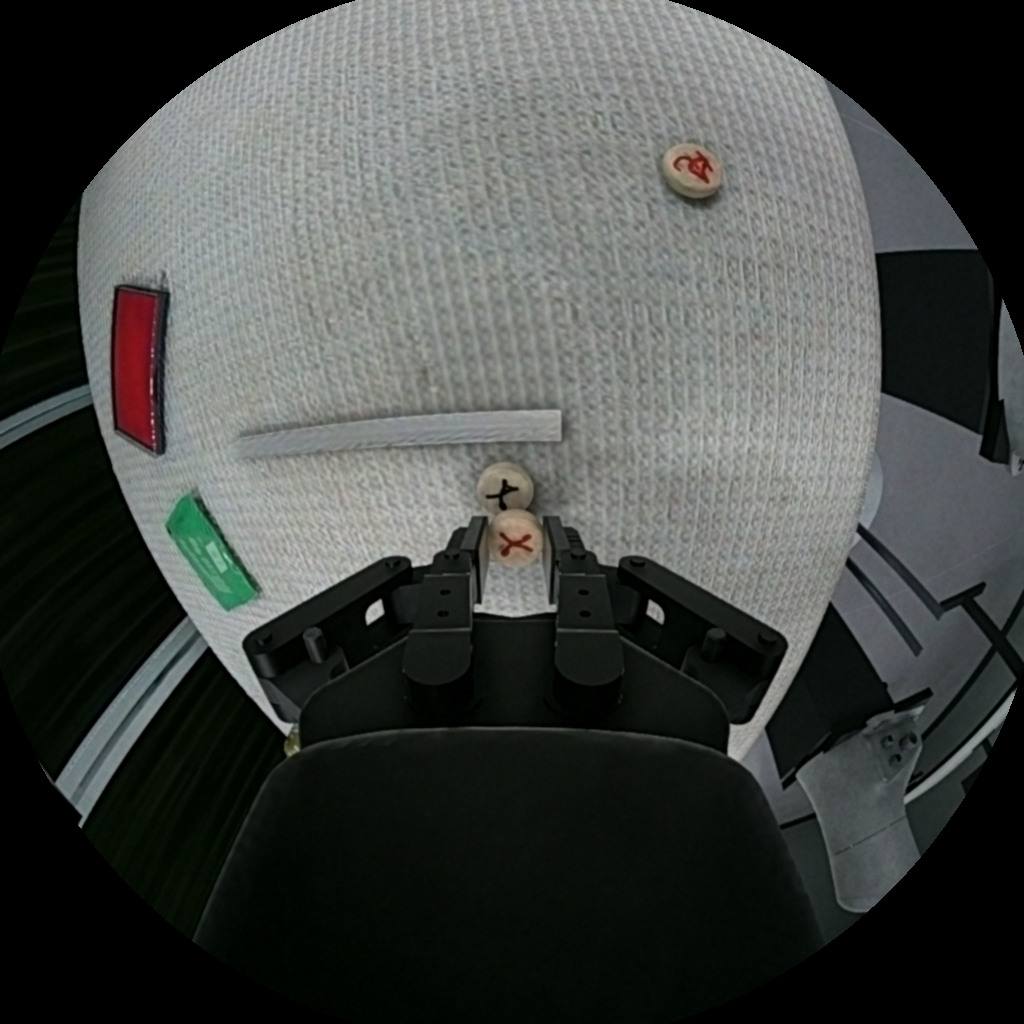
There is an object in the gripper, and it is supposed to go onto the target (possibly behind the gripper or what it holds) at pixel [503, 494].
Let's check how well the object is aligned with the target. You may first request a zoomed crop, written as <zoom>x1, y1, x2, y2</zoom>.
<zoom>410, 460, 610, 660</zoom>
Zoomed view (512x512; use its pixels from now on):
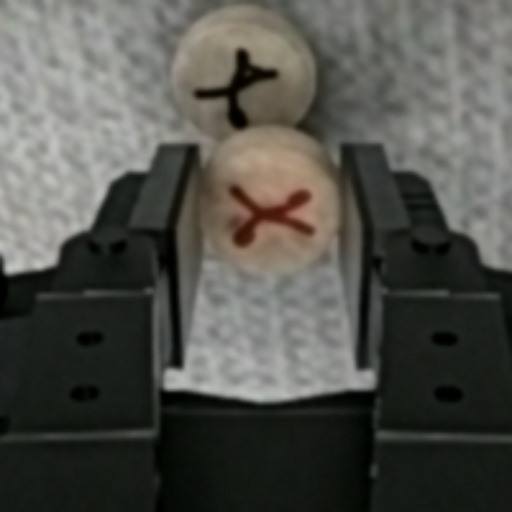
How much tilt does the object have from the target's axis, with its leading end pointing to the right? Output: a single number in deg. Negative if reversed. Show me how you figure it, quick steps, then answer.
Leading end at [270, 185]
10 mm back along its center line: [270, 212]
If it were straight, that would be at [263, 216]
The difference has a component of 5.3 px to the right
At about 6.07 px/mm, that's 5.3 / 6.07 = 0.9 mm
Its rear end leans asin(0.9 / 10) = 5° that way, so its leading end points to the left
Answer: -5
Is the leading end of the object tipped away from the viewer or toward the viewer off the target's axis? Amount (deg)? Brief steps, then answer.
Leading end at [270, 185]
10 mm back along its center line: [270, 212]
If it were straight, that would be at [263, 216]
The difference has a component of 5.5 px toward the viewer
At about 5.07 px/mm, that's 5.5 / 5.07 = 1.1 mm
Its rear end leans asin(1.1 / 10) = 6° that way, so its leading end points away from the viewer
Answer: Away, 6°
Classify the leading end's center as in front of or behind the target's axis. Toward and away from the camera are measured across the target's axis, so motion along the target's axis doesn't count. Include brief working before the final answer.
Leading end at [270, 185], target at [238, 89]
Gap along the axis ≈ 4.7 mm
Pushed straight on, it lands at [273, 172]
Its miss has a component of 70.4 px away from the viewer
Scale that way ≈ 5.03 px/mm
Offset = 70.4 / 5.03 = 14.0 mm
Answer: Behind
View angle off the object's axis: 26°
